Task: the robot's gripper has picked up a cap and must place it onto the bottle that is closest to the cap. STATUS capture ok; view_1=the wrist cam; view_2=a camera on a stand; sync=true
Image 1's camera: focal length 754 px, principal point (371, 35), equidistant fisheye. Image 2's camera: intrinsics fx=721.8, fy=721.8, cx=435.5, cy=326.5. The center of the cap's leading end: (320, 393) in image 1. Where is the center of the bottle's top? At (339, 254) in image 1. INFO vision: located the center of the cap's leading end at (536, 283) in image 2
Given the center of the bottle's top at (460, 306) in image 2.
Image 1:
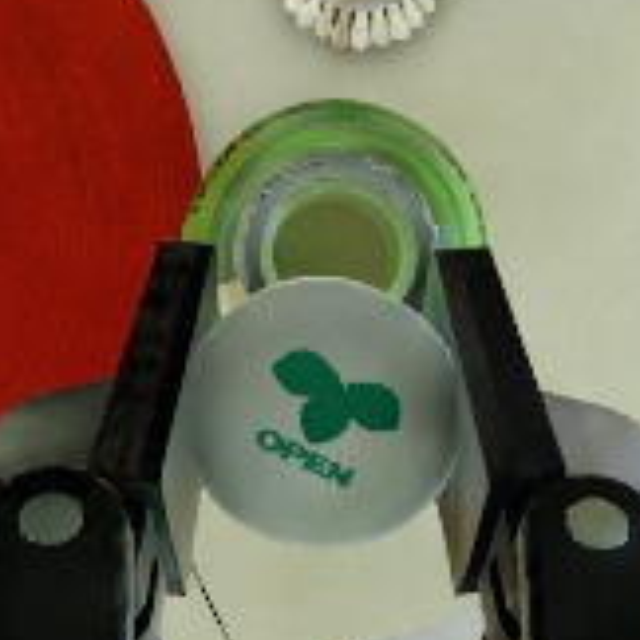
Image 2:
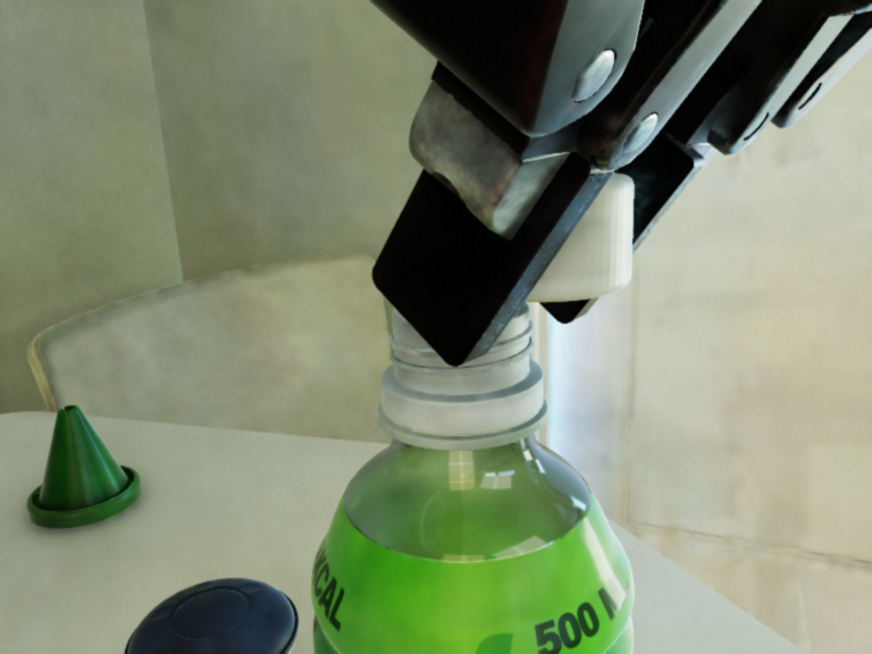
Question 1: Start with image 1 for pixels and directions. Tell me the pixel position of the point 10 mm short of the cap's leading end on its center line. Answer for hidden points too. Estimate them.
(321, 408)
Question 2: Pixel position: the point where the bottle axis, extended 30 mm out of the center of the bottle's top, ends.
(345, 250)
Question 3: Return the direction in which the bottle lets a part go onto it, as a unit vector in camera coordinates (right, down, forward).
[-0.06, 0.30, 0.95]
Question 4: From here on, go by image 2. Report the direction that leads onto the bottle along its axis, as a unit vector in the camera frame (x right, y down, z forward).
[0.04, 0.96, 0.28]
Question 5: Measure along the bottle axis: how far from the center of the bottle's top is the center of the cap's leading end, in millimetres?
7 mm
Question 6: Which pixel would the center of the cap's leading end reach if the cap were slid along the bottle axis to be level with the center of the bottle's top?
(537, 323)
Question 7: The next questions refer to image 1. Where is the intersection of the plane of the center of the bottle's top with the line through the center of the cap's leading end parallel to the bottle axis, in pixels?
(320, 385)
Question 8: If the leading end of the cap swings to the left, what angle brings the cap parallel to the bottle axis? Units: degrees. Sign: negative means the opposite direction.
-1
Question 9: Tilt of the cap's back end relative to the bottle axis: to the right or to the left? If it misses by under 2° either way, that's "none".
none
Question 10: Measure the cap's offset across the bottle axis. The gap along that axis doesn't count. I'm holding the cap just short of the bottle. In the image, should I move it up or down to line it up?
up
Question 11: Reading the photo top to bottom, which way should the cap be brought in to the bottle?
Toward the top
